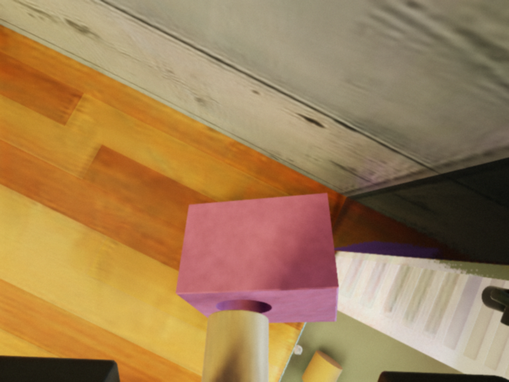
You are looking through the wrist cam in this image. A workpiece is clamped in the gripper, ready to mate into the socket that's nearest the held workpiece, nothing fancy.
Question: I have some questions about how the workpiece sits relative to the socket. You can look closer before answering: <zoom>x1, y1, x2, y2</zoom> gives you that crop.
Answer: <zoom>150, 232, 300, 382</zoom>
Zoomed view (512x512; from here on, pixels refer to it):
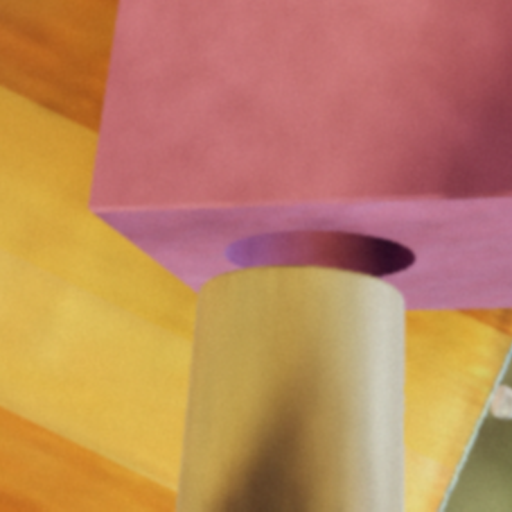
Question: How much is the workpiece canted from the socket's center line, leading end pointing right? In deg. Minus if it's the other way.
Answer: 0
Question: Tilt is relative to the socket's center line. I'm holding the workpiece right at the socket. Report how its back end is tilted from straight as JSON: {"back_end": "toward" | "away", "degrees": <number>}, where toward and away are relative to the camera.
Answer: {"back_end": "toward", "degrees": 3}
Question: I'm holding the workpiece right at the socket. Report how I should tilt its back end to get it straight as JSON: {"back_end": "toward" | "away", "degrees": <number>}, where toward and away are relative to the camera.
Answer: {"back_end": "away", "degrees": 3}
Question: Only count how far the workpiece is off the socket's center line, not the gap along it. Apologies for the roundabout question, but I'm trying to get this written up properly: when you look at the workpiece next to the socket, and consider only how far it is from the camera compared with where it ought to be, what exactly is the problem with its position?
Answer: It's too close to the camera
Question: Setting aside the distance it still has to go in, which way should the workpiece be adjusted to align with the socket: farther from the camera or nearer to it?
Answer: Farther
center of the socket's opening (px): (319, 257)
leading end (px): (301, 294)
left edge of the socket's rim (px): (224, 254)
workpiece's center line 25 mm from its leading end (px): (291, 498)
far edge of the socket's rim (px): (318, 280)
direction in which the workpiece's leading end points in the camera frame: [0.02, -0.80, 0.59]
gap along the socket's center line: 10 mm
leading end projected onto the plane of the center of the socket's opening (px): (304, 224)
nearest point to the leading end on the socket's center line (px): (317, 322)
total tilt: 3°
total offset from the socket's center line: 18 mm
